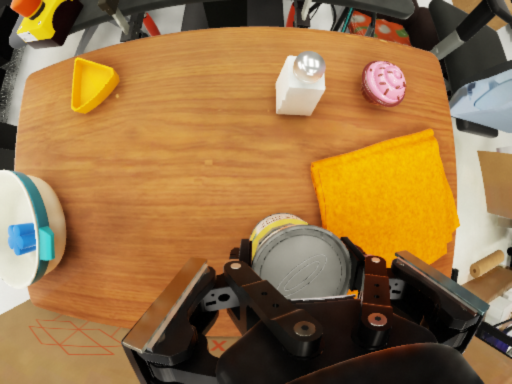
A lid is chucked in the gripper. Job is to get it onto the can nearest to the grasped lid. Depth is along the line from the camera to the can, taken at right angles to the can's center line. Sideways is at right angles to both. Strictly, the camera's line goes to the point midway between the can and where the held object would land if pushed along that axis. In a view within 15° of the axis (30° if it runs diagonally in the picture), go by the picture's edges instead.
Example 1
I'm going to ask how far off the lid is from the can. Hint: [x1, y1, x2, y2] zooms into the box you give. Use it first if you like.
[200, 210, 360, 370]
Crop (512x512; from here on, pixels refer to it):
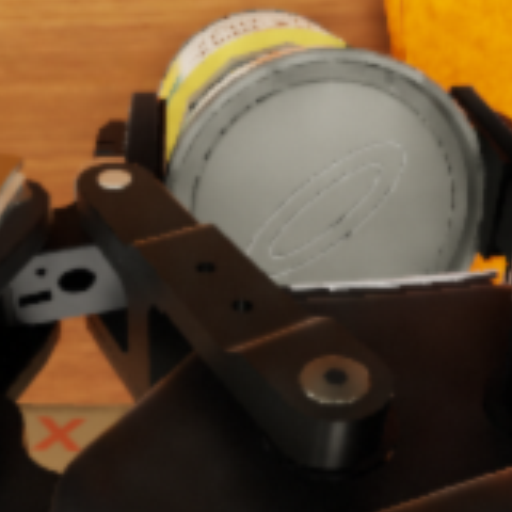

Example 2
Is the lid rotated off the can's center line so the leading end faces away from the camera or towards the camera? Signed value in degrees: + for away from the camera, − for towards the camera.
+4

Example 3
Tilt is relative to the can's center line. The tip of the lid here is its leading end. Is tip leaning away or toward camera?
away

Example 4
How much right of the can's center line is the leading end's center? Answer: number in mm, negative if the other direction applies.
+1.1

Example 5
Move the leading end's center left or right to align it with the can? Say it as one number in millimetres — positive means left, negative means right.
+1.1
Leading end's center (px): [317, 198]
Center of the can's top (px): [289, 161]
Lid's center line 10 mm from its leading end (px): [326, 211]
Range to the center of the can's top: 19.1 cm
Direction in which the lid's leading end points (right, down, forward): [-0.01, 0.05, 1.00]
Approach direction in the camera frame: [-0.03, -0.01, 1.00]
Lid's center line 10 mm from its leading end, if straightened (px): [327, 214]
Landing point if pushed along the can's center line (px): [292, 157]
